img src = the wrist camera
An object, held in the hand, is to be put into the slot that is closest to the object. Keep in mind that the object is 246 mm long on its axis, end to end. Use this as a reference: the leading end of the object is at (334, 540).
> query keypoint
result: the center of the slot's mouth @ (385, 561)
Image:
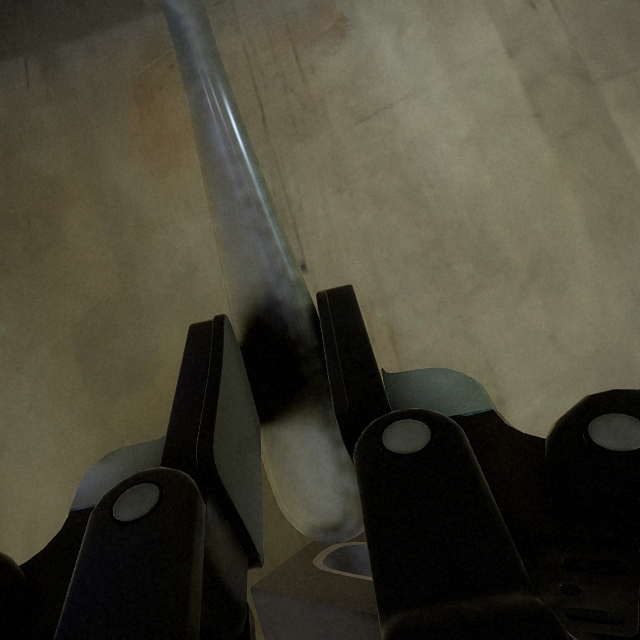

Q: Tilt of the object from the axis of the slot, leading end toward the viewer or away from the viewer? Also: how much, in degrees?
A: Toward, 1°

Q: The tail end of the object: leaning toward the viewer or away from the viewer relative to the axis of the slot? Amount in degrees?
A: Away, 1°

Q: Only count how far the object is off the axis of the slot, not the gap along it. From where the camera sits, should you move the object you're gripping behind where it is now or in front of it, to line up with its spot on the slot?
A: In front

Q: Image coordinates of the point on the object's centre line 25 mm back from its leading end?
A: (295, 404)

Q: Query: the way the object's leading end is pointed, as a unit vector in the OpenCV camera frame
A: [0.28, 0.96, 0.03]

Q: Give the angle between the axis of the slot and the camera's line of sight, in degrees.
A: 64°

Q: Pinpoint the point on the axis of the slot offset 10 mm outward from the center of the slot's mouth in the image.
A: (369, 507)

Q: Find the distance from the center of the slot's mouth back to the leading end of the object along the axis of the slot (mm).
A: 5.8 mm

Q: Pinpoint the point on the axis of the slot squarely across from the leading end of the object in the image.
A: (376, 530)

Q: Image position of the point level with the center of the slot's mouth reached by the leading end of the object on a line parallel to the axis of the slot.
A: (343, 570)
